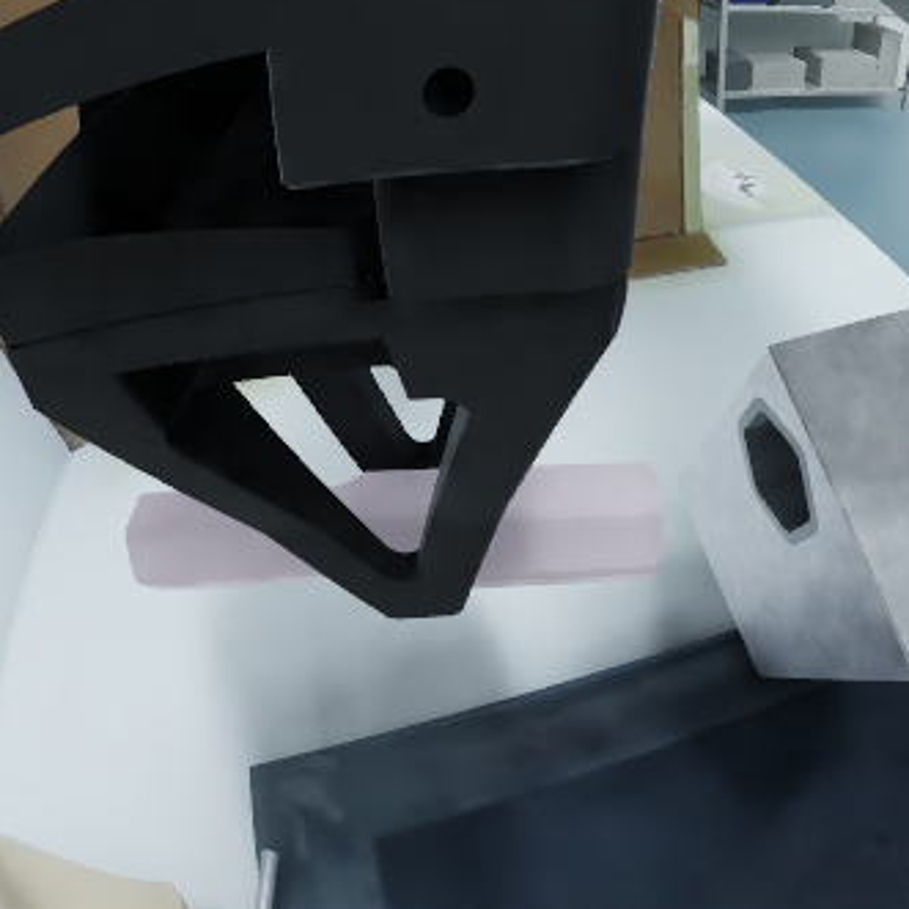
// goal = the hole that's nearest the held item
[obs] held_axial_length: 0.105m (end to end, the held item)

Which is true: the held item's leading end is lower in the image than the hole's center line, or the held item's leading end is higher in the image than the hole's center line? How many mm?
Lower, 0.4 mm
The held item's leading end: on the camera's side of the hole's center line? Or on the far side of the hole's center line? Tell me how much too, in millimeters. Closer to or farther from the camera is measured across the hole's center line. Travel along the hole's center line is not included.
Camera's side, 0.6 mm
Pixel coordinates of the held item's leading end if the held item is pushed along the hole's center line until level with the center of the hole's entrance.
x=776, y=475
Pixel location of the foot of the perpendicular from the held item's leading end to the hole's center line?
x=653, y=519
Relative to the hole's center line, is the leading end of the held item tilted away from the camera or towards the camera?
Towards
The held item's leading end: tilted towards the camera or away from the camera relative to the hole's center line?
Towards
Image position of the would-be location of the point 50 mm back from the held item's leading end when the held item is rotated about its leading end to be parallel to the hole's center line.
x=403, y=620
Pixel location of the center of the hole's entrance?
x=775, y=473
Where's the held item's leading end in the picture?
x=654, y=521
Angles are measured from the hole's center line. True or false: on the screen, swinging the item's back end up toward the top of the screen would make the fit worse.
True
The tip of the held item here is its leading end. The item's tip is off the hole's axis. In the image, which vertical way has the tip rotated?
Down
